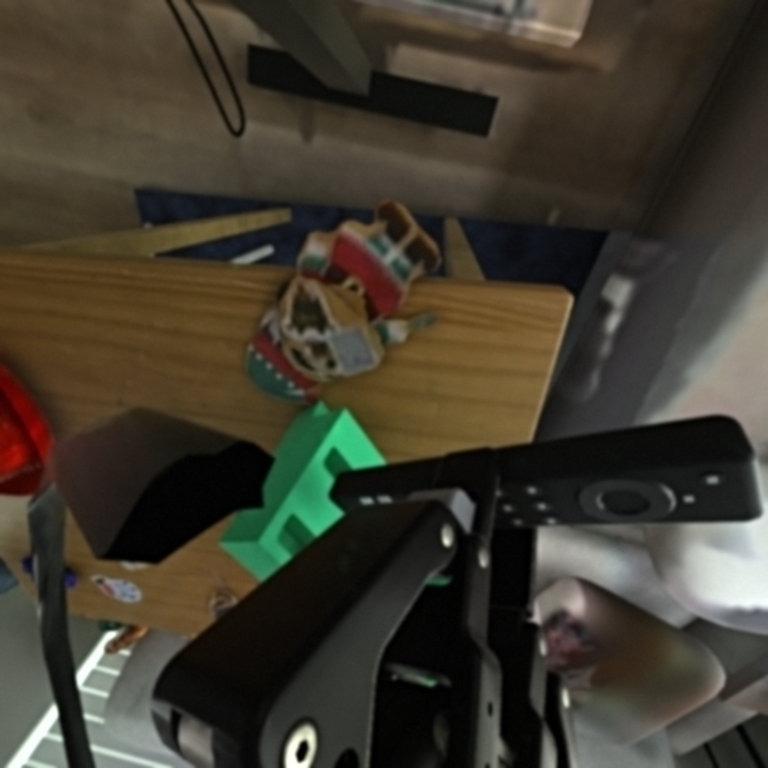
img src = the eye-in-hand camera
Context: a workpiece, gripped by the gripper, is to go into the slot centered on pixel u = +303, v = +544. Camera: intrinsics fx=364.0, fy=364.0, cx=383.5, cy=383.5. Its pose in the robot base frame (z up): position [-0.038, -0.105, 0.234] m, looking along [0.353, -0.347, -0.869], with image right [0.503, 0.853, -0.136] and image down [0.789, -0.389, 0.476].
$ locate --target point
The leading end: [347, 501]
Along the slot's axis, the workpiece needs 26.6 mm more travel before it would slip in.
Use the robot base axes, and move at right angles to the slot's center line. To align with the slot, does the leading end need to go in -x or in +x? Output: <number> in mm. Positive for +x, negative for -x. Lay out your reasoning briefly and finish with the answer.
Move down in the image ≈ 19.8 mm, along [0.64, -0.20, 0.74]
Move away from the camera ≈ -5.9 mm, along [0.77, 0.17, -0.62]
x: 19.8 × 0.64 + -5.9 × 0.77 = 8.1 mm
Final answer: 8.1

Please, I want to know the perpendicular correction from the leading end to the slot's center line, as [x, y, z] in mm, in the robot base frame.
[8.1, -4.9, 18.3]

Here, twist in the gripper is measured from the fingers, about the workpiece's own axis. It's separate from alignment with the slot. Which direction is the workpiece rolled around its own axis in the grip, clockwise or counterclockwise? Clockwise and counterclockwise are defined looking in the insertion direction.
Counterclockwise

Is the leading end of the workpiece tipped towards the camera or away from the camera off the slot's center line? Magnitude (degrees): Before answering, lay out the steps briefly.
If it were straight, the workpiece would be seen about 47° from end-on
It's seen about 46° from end-on
Its back end leans 47 - 46 = 1° towards the camera, so its leading end points away from the camera
Final answer: Away, 1°

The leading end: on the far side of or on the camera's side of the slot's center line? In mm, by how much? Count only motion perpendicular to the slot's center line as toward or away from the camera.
Far side, 5.9 mm

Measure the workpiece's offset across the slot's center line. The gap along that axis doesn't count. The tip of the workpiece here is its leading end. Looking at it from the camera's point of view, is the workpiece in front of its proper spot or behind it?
behind

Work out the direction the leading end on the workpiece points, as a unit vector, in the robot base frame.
[0.00, -0.96, -0.27]

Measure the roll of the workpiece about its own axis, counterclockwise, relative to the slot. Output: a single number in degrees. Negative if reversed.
6

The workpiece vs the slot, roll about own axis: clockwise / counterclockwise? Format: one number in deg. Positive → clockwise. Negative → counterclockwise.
-6

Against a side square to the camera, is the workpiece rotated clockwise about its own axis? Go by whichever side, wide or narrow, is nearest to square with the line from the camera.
Yes

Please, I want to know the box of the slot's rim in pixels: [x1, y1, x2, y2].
[274, 511, 328, 578]

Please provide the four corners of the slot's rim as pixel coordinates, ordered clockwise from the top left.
[292, 511], [328, 549], [314, 578], [274, 539]

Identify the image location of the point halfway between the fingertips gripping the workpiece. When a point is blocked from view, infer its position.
[490, 485]

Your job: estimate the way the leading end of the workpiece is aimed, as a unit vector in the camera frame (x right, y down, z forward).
[-0.78, 0.25, 0.57]

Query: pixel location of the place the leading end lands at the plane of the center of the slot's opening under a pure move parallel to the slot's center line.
[312, 504]

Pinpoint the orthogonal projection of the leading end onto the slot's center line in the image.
[340, 544]
